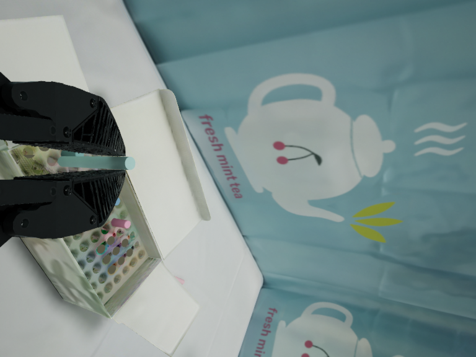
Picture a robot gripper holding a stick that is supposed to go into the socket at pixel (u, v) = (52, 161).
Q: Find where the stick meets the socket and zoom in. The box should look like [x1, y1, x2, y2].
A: [10, 110, 110, 210]
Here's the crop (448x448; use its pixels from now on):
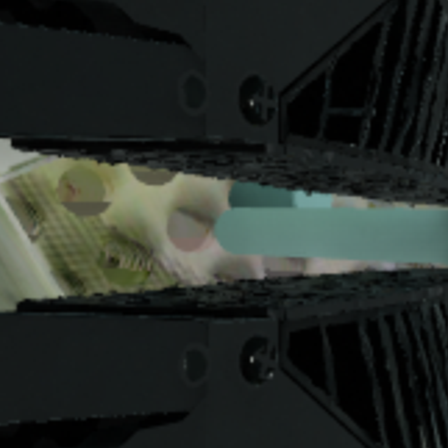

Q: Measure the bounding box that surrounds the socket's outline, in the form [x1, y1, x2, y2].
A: [166, 205, 216, 252]

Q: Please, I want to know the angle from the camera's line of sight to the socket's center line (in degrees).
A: 29

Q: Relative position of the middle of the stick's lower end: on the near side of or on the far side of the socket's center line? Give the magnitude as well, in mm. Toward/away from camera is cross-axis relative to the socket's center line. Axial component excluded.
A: 7.3 mm to the near side

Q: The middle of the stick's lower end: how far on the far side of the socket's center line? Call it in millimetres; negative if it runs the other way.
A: -7.3

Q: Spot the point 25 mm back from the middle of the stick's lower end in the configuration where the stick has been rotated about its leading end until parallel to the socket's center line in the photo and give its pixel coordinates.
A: [331, 233]

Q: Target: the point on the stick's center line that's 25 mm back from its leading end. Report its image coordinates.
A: [333, 233]

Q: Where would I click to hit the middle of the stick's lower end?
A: [236, 231]

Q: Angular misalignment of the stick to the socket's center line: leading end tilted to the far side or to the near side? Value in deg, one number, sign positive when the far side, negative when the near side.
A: -1

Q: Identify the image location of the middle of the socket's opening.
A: [192, 229]

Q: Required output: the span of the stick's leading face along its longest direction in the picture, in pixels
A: 48

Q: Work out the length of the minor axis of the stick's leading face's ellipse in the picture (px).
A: 46

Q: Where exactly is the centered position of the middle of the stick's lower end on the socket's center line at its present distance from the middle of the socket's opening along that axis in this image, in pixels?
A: [278, 231]

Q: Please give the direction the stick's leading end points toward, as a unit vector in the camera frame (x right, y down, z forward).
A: [-0.89, -0.04, 0.45]

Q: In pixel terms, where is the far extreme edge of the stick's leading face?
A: [259, 231]

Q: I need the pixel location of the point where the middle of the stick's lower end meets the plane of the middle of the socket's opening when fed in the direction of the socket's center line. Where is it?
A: [149, 228]
